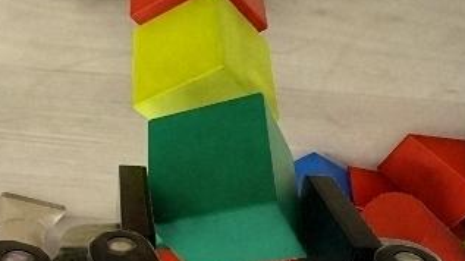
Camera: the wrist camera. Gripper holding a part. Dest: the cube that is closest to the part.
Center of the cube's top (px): (206,115)
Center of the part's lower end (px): (221,136)
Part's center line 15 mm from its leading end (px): (226,188)
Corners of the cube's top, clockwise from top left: (131,108), (223,66), (281,122), (193,155)
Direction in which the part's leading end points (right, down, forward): [0.03, -0.81, 0.59]
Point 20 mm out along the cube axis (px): (211,179)
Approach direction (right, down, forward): [0.03, -0.81, 0.58]

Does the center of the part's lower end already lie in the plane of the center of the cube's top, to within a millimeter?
No
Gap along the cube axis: 11.5 mm
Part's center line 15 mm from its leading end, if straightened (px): (226,188)
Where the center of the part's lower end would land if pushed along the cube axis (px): (218,100)

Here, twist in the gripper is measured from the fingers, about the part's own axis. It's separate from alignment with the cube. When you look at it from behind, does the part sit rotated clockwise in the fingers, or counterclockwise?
counterclockwise

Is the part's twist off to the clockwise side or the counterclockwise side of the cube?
clockwise

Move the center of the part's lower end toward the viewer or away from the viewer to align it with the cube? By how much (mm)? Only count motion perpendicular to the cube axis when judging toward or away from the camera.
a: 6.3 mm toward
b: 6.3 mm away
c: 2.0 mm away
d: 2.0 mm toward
b
